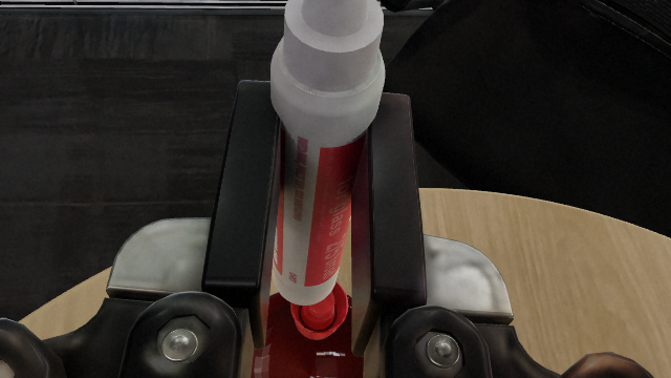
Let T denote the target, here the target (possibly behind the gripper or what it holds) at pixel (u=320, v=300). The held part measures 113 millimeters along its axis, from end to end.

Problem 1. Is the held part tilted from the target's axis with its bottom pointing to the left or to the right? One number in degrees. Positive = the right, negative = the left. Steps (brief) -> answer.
Bottom at [304, 275]
50 mm back along its center line: [313, 195]
If it were straight, that would be at [311, 205]
The difference has a component of 2.4 px to the right
At about 4.82 px/mm, that's 2.4 / 4.82 = 0.5 mm
Its upper end leans asin(0.5 / 50) = 1° that way, so its bottom points to the left
So: -1
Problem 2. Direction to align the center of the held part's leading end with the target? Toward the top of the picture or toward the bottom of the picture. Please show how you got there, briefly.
Bottom at [304, 275], target at [320, 300]
Gap along the axis ≈ 15.5 mm
Pushed straight on, it lands at [303, 290]
Its miss has a component of 9.9 px toward the top of the picture
Scale that way ≈ 3.15 px/mm
Offset = 9.9 / 3.15 = 3.1 mm
So: Down
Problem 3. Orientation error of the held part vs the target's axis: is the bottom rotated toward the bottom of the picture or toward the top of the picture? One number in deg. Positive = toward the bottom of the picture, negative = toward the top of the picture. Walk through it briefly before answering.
Bottom at [304, 275]
50 mm back along its center line: [313, 195]
If it were straight, that would be at [311, 205]
The difference has a component of 10.7 px toward the top of the picture
At about 4.4 px/mm, that's 10.7 / 4.4 = 2.4 mm
Its upper end leans asin(2.4 / 50) = 3° that way, so its bottom points toward the bottom of the picture
So: +3
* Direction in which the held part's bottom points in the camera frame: [-0.09, 0.47, 0.88]
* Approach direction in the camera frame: [-0.08, 0.43, 0.90]
